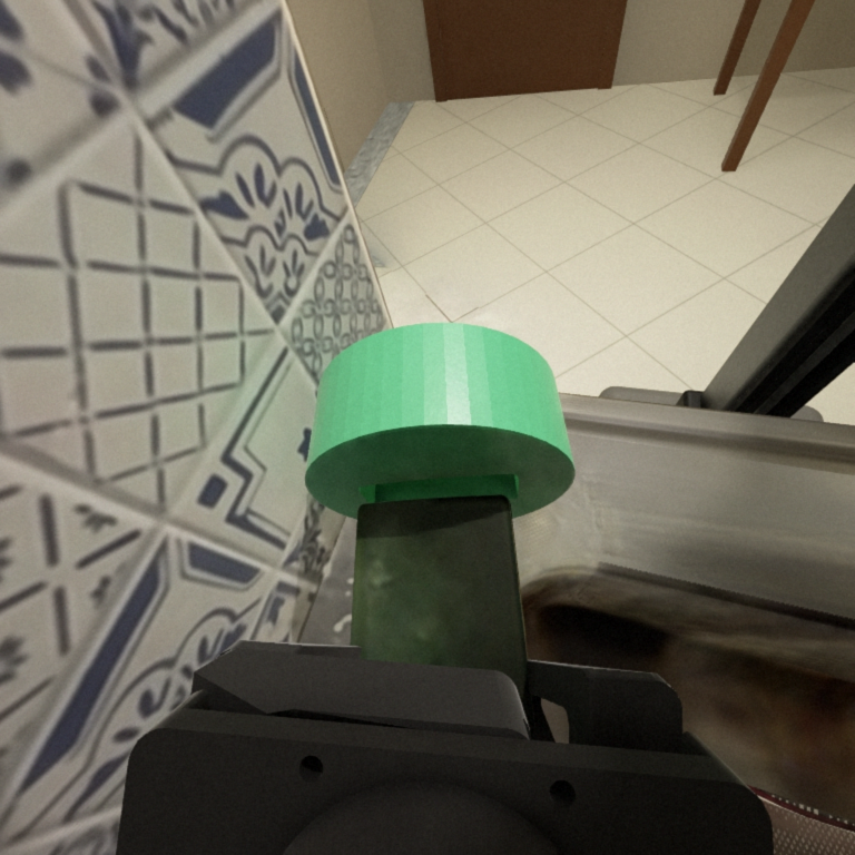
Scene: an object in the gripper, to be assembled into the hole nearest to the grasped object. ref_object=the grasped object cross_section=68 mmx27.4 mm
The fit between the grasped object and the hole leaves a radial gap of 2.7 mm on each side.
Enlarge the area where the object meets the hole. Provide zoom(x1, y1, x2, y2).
zoom(240, 400, 590, 750)
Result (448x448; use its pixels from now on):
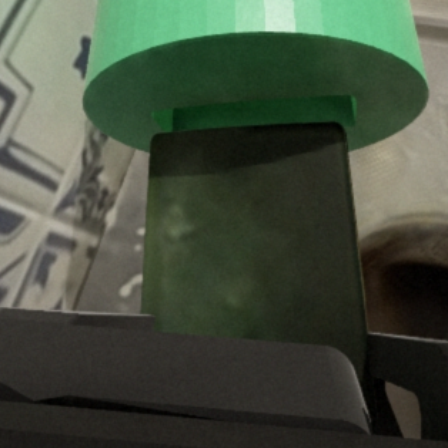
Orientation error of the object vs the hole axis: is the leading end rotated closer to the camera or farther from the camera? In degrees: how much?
Closer, 4°
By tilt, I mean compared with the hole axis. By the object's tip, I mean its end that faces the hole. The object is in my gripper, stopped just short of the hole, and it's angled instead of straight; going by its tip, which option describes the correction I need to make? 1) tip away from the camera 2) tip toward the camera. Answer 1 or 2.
1
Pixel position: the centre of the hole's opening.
(254, 118)
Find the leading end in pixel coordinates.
(248, 132)
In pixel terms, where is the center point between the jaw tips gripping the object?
(257, 346)
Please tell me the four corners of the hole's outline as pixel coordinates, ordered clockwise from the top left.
(144, 109), (357, 91), (355, 125), (171, 139)
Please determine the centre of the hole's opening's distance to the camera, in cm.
19.2 cm
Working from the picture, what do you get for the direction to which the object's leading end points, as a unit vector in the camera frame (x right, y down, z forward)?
[-0.02, -0.90, 0.44]
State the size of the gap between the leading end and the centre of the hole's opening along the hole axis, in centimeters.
0.64 cm
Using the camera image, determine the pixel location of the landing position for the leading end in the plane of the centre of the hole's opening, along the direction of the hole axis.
(248, 116)
